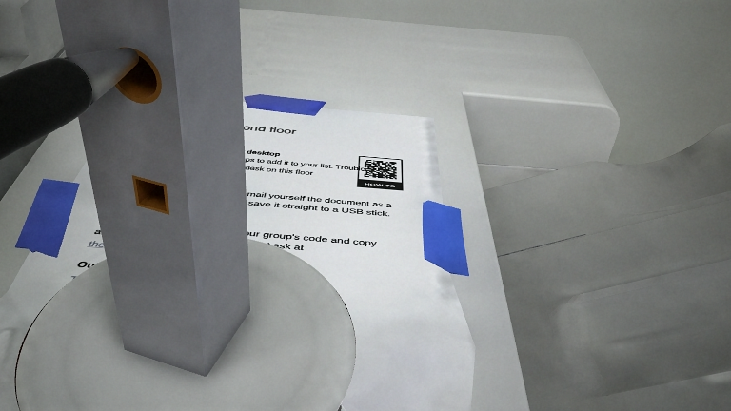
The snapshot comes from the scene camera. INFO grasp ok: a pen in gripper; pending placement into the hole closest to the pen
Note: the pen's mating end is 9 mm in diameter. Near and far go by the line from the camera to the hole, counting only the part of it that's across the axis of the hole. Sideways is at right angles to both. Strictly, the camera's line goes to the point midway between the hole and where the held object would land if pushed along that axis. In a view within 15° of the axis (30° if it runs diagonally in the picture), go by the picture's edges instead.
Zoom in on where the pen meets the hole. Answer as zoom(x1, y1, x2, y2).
zoom(0, 0, 210, 210)
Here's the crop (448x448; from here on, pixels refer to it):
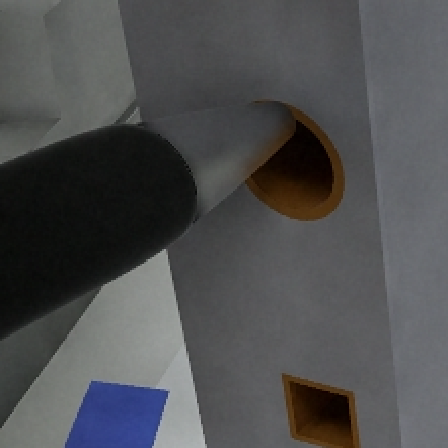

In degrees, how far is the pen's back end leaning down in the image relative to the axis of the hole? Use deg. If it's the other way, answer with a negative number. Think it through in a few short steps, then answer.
Leading end at (279, 120)
20 mm back along its center line: (130, 189)
If it were straight, that would be at (134, 216)
The difference has a component of 24.5 px up in the image
At about 13.56 px/mm, that's 24.5 / 13.56 = 1.8 mm
Its back end leans asin(1.8 / 20) = 5° that way, so its leading end points down in the image
So: -5

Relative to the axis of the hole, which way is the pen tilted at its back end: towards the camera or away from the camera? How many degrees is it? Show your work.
Leading end at (279, 120)
20 mm back along its center line: (130, 189)
If it were straight, that would be at (134, 216)
The difference has a component of 12.8 px towards the camera
At about 8.54 px/mm, that's 12.8 / 8.54 = 1.5 mm
Its back end leans asin(1.5 / 20) = 4° that way, so its leading end points away from the camera
So: 4° towards

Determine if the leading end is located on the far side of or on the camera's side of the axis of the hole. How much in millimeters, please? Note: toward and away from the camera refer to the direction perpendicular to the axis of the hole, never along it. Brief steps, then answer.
Leading end at (279, 120), hole at (286, 161)
Gap along the axis ≈ 0.3 mm
Pushed straight in, it lands at (281, 119)
Its miss has a component of 21.7 px towards the camera
Scale that way ≈ 8.06 px/mm
Offset = 21.7 / 8.06 = 2.7 mm
So: 2.7 mm to the camera's side
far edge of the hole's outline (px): (255, 183)
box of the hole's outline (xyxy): [240, 111, 333, 209]
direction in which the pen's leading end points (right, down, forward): [0.30, -0.45, 0.84]
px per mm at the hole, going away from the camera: 7.9
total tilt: 7°
